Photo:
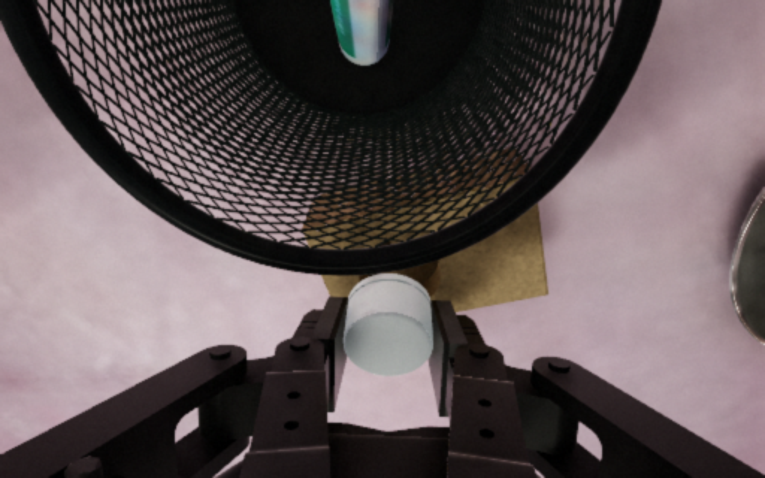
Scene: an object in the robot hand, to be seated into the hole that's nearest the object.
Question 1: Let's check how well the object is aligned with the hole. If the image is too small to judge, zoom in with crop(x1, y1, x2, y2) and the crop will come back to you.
crop(280, 200, 450, 370)
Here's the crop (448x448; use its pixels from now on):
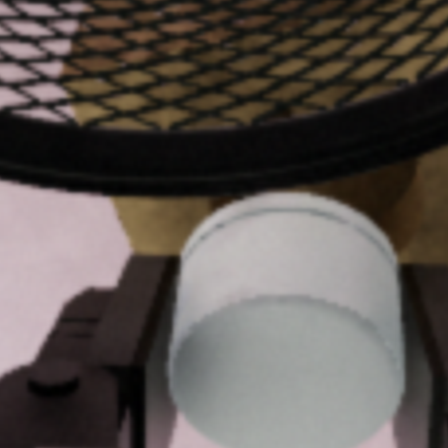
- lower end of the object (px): x=288, y=279
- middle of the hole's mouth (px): x=317, y=199
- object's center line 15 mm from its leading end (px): x=286, y=360
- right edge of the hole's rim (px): x=426, y=201
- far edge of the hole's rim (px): x=315, y=283
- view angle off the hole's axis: 36°
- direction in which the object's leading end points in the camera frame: [0.03, -0.55, 0.84]
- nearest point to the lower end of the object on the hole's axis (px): x=317, y=245
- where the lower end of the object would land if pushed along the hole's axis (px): x=290, y=231

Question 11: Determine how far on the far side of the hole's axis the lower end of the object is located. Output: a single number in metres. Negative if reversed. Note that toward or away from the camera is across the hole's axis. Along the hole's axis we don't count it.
0.006

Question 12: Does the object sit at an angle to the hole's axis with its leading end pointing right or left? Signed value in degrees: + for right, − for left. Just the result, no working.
0
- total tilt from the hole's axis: 2°
